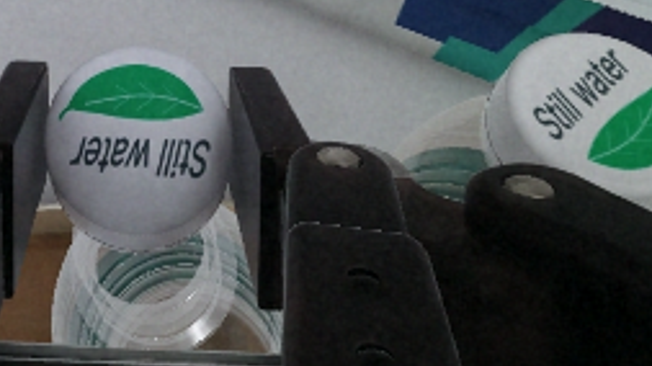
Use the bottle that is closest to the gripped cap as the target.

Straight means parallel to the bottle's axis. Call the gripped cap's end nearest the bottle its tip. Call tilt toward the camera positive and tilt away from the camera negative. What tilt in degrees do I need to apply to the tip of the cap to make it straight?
+9.0°
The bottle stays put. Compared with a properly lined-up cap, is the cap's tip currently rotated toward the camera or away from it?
The tip is rotated 9.0° away from the camera.
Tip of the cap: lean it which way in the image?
Right
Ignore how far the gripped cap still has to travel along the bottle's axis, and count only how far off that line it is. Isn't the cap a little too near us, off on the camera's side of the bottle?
No
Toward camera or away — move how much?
12 mm toward the camera.
